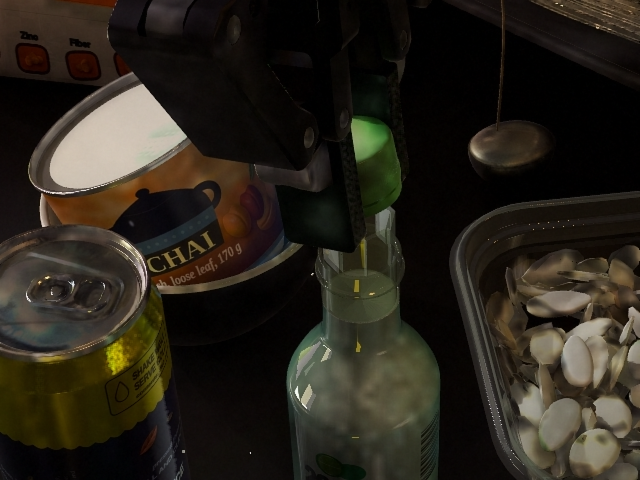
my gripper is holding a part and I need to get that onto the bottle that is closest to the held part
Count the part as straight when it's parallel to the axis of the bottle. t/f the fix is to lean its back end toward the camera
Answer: true
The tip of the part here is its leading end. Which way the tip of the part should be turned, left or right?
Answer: It should be turned to the left.
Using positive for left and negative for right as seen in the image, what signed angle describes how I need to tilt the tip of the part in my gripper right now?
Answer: 8.9°
